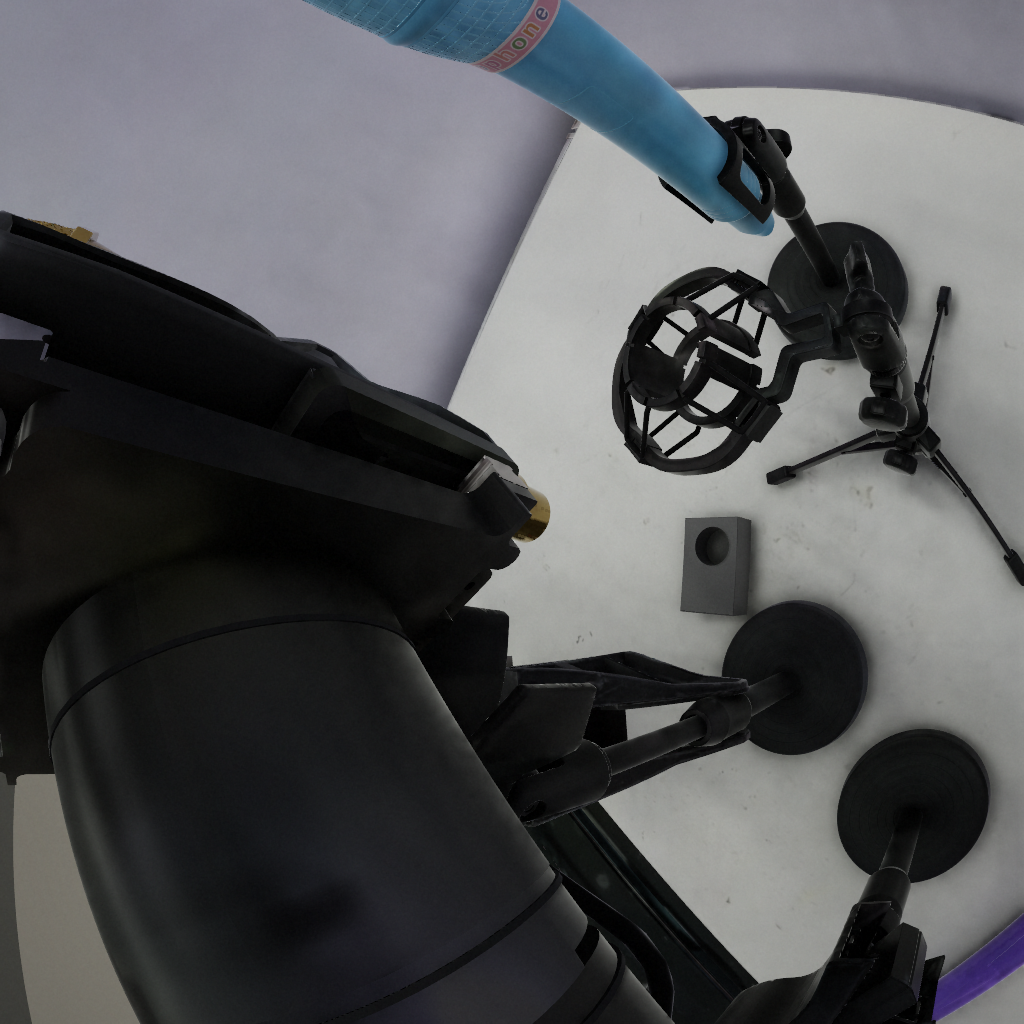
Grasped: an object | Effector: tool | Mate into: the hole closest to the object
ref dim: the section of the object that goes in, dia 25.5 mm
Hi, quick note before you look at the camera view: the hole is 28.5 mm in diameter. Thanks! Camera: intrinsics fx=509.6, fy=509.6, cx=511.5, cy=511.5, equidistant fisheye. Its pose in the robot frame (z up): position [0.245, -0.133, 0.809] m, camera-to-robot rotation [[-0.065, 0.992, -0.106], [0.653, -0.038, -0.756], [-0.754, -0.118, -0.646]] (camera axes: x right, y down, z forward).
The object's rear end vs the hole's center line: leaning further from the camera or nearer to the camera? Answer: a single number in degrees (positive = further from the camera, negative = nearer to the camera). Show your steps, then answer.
If it were straight, the object would be seen about 48° from end-on
It's seen about 39° from end-on
Its rear end leans 48 - 39 = 9° nearer to the camera, so its leading end points further from the camera
Answer: -9
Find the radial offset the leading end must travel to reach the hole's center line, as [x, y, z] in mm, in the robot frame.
[1.3, 1.4, 0.0]
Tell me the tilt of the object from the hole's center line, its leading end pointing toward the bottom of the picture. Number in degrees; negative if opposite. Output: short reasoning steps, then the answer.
Leading end at (529, 516)
10 mm back along its center line: (515, 511)
If it were straight, that would be at (512, 514)
The difference has a component of 3.3 px toward the top of the picture
At about 2.23 px/mm, that's 3.3 / 2.23 = 1.5 mm
Its rear end leans asin(1.5 / 10) = 9° that way, so its leading end points toward the bottom of the picture
Answer: 9
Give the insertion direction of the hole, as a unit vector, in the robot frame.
[0.00, 0.00, -1.00]
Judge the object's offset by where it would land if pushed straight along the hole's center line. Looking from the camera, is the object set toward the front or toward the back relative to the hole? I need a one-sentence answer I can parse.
It is set toward the back.
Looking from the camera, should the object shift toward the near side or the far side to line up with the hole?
Near side
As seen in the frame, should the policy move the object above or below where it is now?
Below
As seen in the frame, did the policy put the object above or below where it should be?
Above
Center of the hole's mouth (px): (711, 546)
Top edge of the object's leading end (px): (535, 490)
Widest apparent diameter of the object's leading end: 54 px
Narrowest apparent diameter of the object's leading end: 42 px
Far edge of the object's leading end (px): (508, 512)
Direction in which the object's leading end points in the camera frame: [0.61, 0.25, 0.75]
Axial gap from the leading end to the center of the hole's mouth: 182.0 mm
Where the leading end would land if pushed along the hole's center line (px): (710, 544)
